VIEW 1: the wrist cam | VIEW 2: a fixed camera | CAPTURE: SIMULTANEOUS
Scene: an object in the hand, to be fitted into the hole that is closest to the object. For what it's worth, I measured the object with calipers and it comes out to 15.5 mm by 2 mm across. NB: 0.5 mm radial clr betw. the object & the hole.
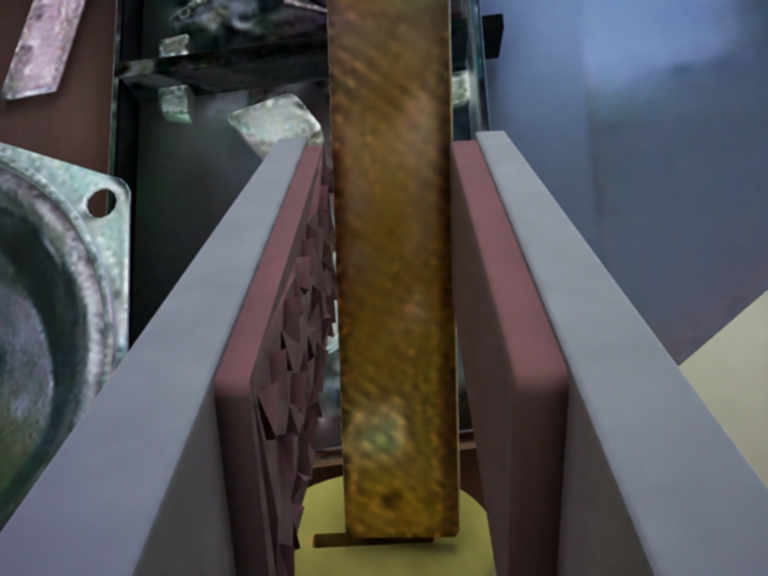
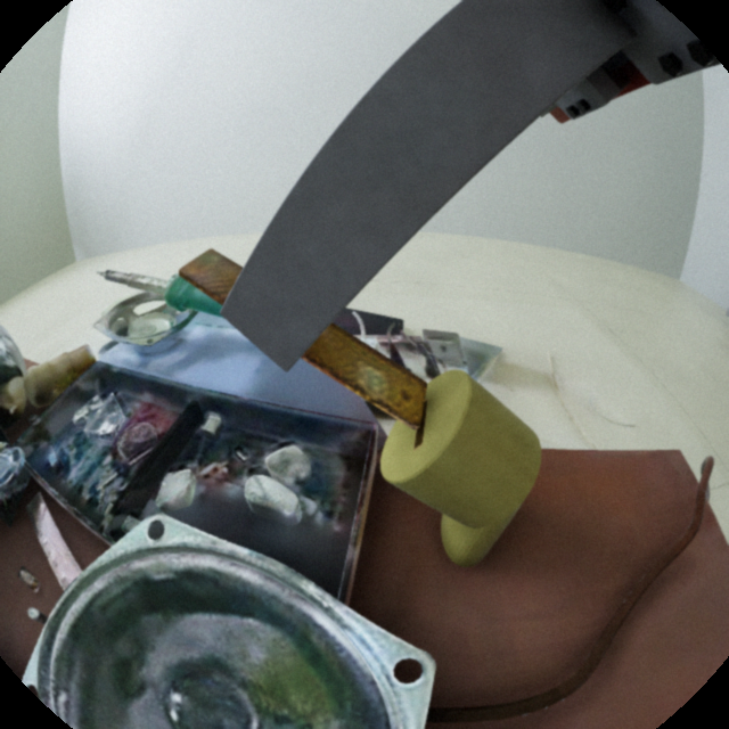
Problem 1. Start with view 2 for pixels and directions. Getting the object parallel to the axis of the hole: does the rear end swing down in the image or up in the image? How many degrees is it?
4° up
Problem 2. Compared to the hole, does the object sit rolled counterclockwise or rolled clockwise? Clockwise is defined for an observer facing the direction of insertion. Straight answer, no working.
clockwise
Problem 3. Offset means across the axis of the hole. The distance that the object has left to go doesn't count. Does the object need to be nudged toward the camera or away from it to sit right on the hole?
Toward it
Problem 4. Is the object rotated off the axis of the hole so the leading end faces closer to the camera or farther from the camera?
closer
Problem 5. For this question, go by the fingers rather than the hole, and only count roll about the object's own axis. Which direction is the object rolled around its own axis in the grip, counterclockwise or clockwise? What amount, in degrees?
10° clockwise
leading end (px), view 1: (401, 538)
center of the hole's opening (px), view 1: (373, 538)
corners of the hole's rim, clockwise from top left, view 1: (313, 534), (433, 528), (434, 542), (311, 548)
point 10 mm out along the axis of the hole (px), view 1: (368, 474)
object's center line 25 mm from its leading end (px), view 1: (395, 361)
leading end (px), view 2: (424, 407)
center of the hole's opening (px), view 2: (421, 422)
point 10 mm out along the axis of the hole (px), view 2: (390, 400)
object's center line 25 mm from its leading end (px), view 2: (341, 355)
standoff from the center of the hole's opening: 0.9 mm
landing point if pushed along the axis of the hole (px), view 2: (426, 409)
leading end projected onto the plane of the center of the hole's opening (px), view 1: (401, 544)
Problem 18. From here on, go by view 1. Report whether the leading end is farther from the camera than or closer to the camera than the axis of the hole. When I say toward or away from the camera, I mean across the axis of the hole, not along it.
closer
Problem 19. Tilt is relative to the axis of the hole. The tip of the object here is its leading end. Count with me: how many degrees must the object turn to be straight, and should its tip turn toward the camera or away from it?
6 degrees, away from the camera.
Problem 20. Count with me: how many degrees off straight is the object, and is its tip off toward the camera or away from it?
6 degrees, toward the camera.
